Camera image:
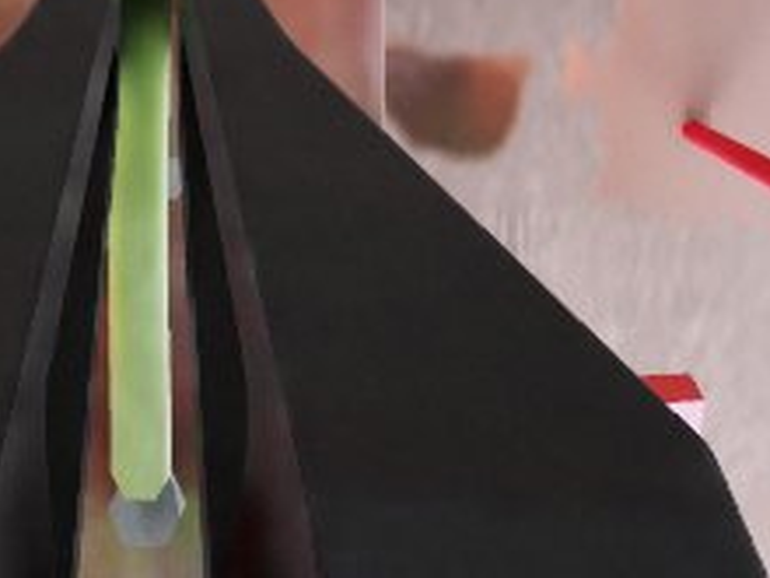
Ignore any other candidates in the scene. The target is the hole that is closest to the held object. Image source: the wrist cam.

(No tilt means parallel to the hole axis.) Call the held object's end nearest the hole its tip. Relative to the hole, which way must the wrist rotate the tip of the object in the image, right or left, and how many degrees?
Right, 12.6 degrees
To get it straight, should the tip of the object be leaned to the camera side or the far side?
Lean it 8.9° to the far side.
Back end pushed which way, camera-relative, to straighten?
Toward the camera.
